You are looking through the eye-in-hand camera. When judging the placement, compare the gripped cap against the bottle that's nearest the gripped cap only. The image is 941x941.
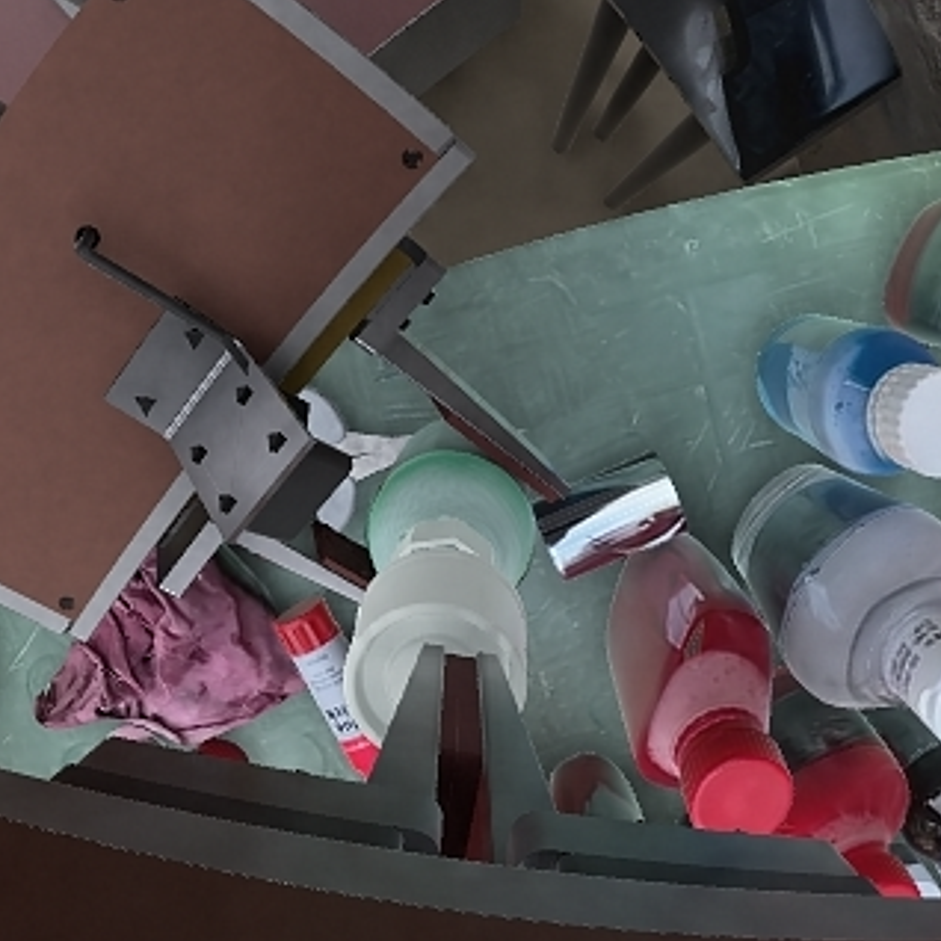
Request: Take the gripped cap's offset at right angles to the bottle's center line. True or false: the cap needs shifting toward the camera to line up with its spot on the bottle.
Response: False
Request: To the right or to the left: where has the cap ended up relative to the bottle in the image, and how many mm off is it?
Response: To the right, 1.6 mm
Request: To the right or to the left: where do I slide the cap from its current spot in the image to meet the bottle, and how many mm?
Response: To the left, 1.6 mm
